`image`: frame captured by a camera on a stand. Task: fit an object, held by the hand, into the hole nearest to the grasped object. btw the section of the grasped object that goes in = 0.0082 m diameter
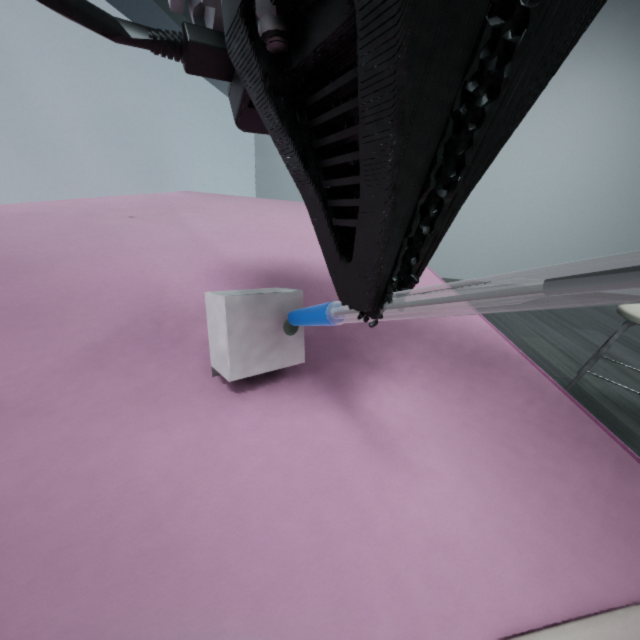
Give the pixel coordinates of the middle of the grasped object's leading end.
x=294, y=318
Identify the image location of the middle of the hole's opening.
x=291, y=326
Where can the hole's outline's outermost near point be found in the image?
x=283, y=324
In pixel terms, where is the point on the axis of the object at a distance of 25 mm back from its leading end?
x=316, y=315
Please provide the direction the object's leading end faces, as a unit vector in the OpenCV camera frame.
[-0.46, 0.04, 0.89]
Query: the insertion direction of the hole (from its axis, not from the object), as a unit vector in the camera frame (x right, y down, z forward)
[-0.60, -0.14, 0.78]
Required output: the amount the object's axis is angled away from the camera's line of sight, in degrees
22
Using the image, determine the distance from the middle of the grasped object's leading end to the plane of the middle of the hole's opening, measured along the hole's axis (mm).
2
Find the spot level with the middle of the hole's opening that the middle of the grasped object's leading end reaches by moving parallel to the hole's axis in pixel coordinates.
x=291, y=317
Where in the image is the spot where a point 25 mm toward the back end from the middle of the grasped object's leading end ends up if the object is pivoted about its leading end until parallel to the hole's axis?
x=324, y=325
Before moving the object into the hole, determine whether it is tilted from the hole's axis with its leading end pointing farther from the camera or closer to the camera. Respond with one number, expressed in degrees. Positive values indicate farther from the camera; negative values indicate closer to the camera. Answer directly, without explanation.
12
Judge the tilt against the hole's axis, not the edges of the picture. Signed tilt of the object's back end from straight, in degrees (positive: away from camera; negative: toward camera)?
-12°
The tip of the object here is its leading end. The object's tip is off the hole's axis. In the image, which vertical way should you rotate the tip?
Up
